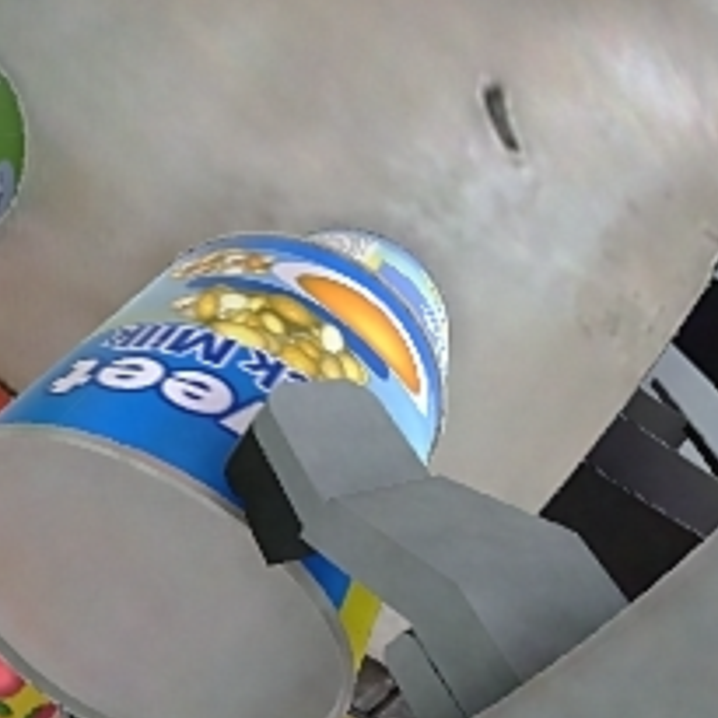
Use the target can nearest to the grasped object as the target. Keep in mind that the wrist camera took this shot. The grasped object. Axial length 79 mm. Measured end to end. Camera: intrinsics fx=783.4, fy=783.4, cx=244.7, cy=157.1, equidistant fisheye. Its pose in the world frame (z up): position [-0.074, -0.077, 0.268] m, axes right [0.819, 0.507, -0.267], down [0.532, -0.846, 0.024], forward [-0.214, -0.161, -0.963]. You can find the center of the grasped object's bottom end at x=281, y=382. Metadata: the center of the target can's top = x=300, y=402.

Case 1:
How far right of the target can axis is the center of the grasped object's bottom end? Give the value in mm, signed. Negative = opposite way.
-0.4
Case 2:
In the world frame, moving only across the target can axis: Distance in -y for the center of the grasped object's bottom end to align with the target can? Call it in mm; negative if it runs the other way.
9.9
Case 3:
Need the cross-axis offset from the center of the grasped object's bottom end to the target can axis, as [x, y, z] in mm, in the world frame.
[6.6, -9.9, 0.0]
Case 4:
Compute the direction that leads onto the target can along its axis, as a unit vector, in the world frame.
[0.00, 0.00, -1.00]
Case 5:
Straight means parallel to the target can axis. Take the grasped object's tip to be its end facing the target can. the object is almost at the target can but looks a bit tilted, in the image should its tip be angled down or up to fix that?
its tip should be angled down.
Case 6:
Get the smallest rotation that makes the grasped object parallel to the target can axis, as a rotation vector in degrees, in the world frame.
[-15, -2, 0]
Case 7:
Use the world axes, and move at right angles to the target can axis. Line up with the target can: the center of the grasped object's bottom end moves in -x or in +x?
+x
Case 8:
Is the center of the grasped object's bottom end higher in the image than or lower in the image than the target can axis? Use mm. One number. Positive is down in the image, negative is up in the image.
-11.9
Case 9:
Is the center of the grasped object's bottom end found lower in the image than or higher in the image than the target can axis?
Higher
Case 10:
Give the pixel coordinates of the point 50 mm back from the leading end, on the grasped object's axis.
x=190, y=519
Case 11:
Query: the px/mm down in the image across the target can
3.6
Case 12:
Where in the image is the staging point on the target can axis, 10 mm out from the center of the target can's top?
x=292, y=415
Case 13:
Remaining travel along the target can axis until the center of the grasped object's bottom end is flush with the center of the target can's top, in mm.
20.7 mm
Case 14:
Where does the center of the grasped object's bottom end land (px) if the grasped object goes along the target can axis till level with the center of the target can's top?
x=299, y=358
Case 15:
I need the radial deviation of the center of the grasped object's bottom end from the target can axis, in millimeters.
11.9 mm
